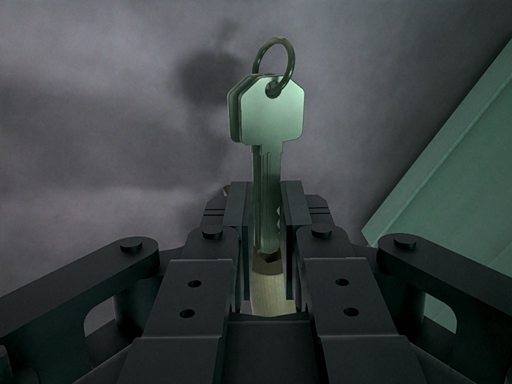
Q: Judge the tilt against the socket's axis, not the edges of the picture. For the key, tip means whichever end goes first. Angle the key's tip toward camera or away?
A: away

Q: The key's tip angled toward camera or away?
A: toward

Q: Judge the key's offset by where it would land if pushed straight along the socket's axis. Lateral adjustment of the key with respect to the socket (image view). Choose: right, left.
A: Right

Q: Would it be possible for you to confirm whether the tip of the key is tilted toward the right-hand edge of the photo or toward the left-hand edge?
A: It is tilted toward the left-hand edge.

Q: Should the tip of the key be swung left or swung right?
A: It should be swung right.
